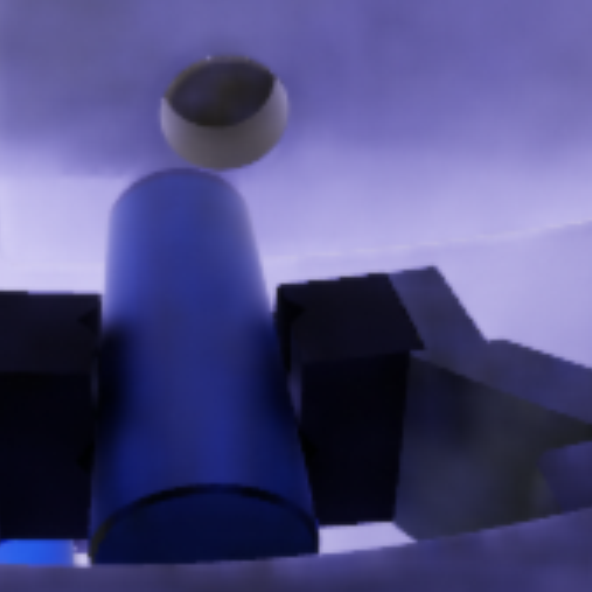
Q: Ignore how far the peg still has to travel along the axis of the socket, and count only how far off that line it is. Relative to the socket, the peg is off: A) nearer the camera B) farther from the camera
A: B
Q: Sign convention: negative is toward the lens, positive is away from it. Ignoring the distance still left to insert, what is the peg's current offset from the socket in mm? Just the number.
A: 3
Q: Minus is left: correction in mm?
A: 7 mm
